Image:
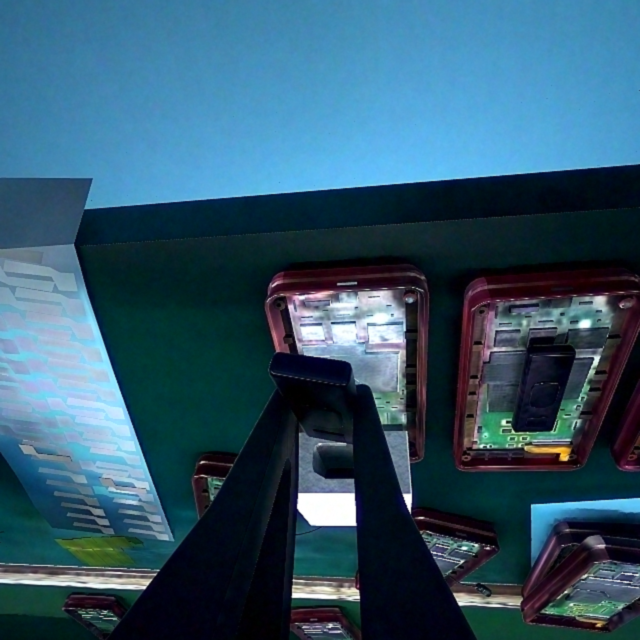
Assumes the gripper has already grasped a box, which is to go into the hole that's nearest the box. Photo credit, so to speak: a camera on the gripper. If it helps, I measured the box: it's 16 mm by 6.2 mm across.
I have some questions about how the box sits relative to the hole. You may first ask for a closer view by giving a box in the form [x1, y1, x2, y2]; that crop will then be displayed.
[220, 340, 440, 560]
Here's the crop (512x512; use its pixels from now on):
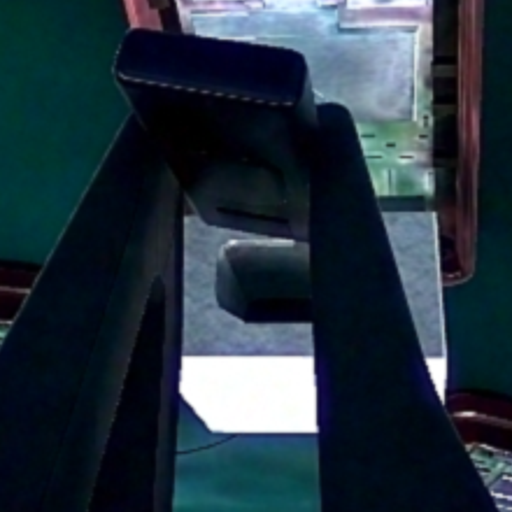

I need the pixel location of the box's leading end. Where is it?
(268, 215)

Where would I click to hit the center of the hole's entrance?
(292, 280)

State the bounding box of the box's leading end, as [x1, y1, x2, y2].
[198, 182, 338, 250]

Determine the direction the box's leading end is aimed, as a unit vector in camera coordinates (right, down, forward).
[0.14, 0.48, 0.86]

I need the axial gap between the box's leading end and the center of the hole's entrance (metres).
0.0235 m

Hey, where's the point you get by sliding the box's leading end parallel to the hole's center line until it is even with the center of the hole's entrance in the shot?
(288, 278)

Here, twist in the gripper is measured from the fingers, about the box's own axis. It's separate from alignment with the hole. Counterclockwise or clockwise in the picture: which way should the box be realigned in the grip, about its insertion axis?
counterclockwise

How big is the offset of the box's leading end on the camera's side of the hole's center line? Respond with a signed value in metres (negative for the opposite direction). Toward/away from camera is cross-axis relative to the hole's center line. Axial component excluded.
-0.0004

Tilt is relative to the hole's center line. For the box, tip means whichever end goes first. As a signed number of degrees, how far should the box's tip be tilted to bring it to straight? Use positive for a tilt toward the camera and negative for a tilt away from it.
+5°

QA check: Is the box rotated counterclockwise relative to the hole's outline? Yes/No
No

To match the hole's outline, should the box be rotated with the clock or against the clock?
against

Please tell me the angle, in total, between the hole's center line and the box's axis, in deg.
6 deg

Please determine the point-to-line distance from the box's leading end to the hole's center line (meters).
0.0005 m
